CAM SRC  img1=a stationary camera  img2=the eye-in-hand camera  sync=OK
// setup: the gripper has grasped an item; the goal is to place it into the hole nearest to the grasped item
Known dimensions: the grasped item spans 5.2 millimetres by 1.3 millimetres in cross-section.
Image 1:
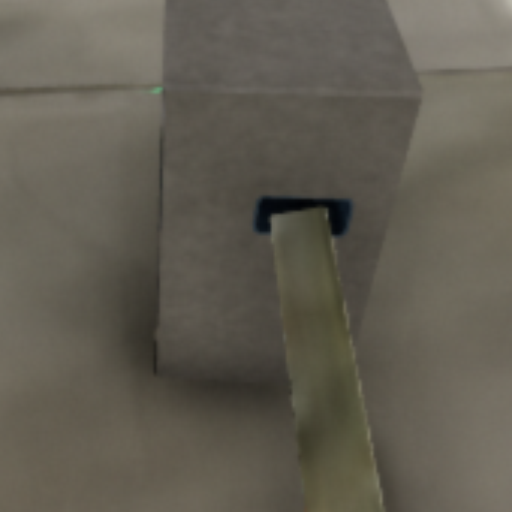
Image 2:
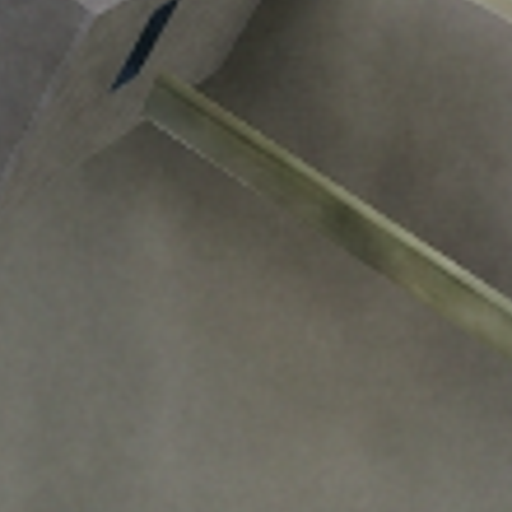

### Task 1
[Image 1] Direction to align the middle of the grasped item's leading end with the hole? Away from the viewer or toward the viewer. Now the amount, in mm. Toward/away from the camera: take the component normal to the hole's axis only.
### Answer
away, 3.7 mm
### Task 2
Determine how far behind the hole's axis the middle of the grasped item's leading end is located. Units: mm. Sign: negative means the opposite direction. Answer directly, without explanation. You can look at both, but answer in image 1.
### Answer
-3.7
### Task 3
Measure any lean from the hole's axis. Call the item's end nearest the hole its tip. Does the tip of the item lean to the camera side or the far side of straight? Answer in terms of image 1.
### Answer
It leans to the camera side, by 4.7°.
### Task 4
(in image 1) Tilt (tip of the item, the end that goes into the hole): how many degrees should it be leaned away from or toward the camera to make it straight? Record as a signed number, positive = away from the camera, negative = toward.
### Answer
4.7°
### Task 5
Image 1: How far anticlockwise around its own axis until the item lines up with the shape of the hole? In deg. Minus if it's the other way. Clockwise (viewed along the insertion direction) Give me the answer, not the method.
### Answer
-18.0
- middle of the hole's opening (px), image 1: (302, 216)
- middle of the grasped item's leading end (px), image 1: (298, 215)
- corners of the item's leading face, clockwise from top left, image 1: (269, 215), (325, 205), (328, 214), (272, 224)
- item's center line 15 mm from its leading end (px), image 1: (321, 362)
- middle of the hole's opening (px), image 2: (145, 43)
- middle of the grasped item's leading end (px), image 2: (151, 92)
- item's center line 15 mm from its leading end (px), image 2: (307, 196)
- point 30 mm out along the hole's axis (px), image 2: (439, 262)
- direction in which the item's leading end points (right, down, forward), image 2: [-0.83, -0.56, -0.05]
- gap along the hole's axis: 3.3 mm
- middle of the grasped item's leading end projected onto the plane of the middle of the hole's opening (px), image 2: (118, 67)
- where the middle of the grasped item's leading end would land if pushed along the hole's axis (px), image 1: (294, 190)
